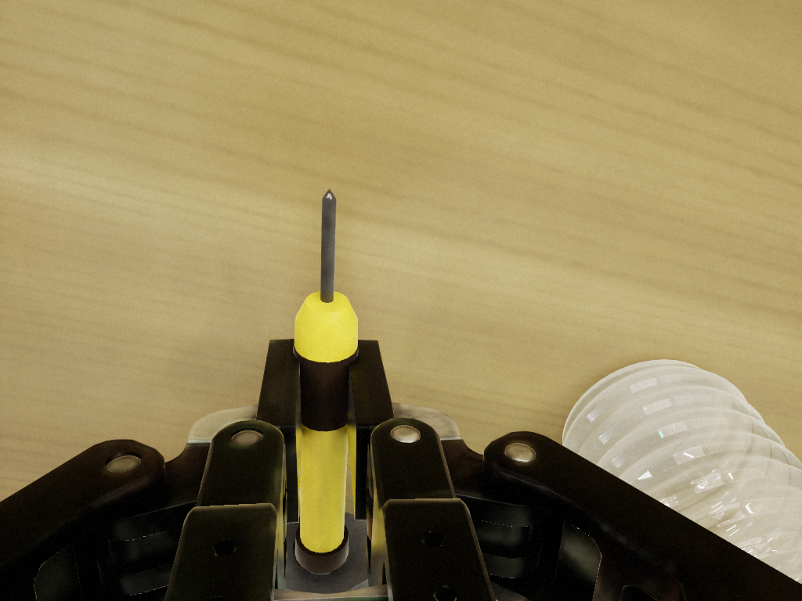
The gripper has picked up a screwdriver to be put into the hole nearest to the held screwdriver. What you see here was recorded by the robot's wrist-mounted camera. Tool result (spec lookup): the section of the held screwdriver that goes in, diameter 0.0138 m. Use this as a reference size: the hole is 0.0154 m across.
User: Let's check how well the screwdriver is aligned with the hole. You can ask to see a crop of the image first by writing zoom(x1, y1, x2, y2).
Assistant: zoom(130, 341, 390, 601)
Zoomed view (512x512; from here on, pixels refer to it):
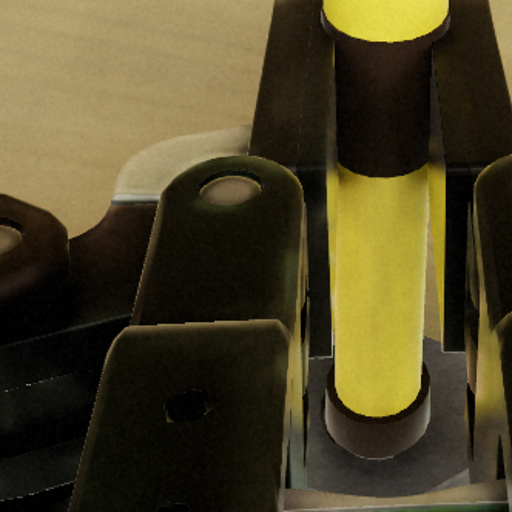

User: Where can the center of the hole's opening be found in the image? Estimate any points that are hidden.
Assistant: (376, 409)

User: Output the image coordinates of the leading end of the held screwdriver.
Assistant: (377, 428)

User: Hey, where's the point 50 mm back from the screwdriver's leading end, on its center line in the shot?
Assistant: (383, 139)

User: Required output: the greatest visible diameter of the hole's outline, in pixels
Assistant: 112 px

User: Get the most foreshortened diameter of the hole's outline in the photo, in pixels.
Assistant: 89 px

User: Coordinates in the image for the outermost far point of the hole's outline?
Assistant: (377, 365)

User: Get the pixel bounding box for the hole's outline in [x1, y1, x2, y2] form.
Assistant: [320, 365, 431, 455]

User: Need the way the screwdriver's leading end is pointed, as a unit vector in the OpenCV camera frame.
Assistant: [-0.07, 0.86, 0.51]

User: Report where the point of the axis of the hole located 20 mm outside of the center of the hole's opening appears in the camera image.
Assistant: (380, 304)

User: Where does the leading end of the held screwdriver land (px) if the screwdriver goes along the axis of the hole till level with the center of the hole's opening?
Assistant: (377, 439)

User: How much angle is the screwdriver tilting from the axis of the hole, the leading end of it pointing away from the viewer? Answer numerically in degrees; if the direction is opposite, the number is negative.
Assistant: +1

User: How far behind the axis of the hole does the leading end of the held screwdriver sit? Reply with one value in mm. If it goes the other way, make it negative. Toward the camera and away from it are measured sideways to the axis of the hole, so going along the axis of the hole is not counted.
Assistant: -5.0

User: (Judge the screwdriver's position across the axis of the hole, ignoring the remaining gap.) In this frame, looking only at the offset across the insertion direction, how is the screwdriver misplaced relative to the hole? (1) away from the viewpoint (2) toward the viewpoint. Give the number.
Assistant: 2

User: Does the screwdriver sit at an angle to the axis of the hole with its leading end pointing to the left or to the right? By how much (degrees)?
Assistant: right, 1 deg
